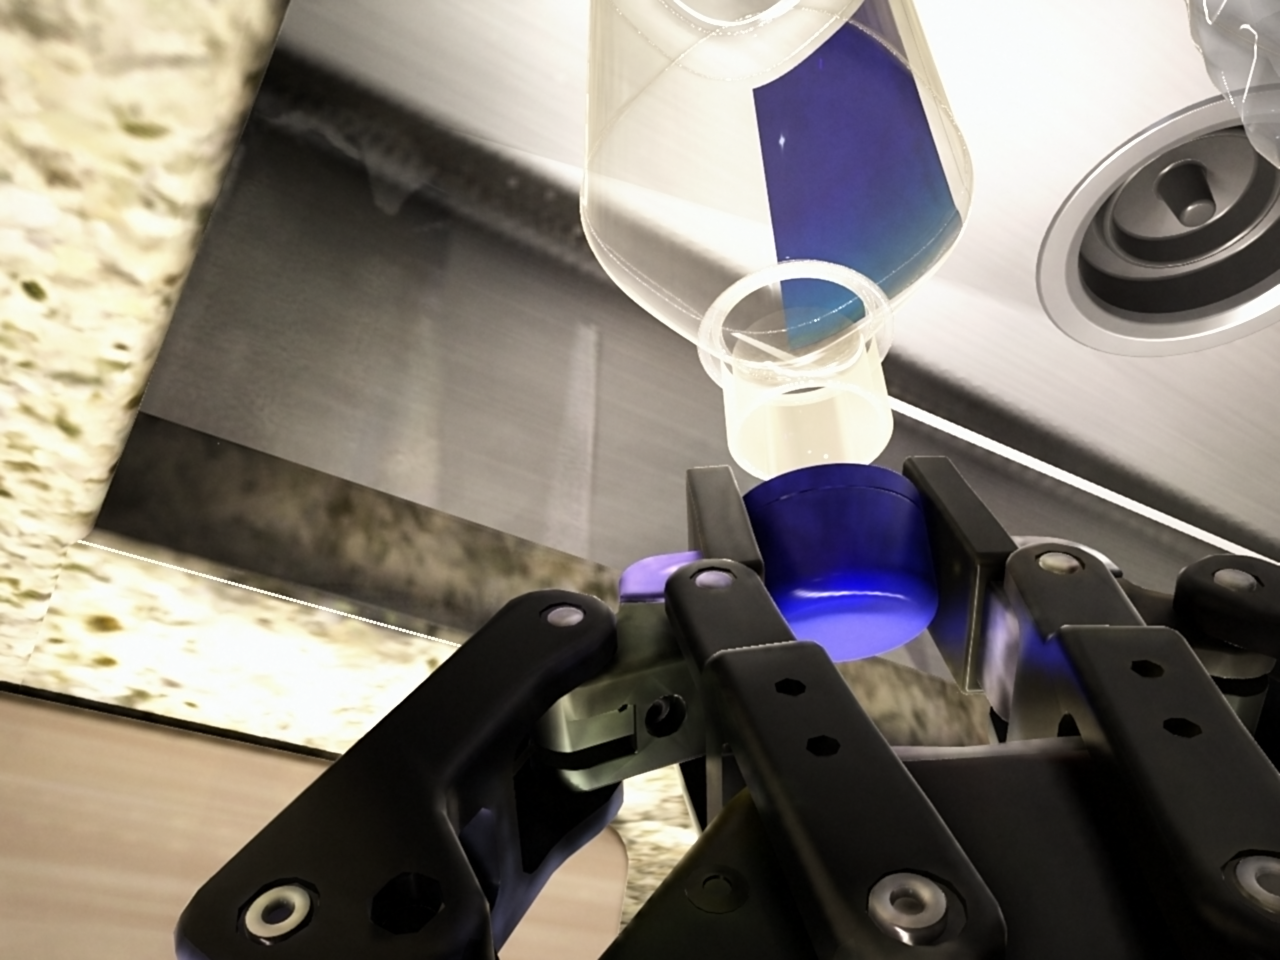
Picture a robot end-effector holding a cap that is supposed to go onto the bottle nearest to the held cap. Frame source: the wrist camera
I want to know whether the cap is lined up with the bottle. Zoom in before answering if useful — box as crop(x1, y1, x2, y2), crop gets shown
crop(570, 240, 990, 660)
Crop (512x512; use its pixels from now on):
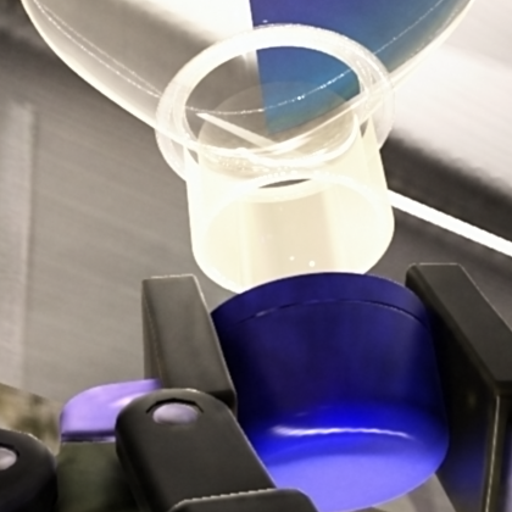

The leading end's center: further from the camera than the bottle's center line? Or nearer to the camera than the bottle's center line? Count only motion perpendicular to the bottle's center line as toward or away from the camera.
further

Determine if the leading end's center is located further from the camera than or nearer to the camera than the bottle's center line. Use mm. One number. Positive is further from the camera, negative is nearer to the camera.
10.3

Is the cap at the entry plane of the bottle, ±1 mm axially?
no

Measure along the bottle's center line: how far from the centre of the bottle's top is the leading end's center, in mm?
7.9 mm

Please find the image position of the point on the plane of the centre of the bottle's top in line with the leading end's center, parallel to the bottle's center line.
(300, 286)

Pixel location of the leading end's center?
(308, 334)

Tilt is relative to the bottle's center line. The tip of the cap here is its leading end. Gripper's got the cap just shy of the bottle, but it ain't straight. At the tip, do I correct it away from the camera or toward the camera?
Away

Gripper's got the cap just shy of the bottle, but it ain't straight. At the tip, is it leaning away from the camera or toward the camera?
Toward

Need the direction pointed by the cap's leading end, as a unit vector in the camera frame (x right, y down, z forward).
[-0.05, -0.84, 0.54]

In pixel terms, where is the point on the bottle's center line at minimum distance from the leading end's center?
(299, 286)

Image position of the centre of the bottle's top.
(292, 237)

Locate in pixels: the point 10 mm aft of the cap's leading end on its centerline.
(319, 403)

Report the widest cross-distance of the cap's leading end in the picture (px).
236 px

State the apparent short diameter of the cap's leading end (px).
115 px

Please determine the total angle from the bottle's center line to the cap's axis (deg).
6 degrees
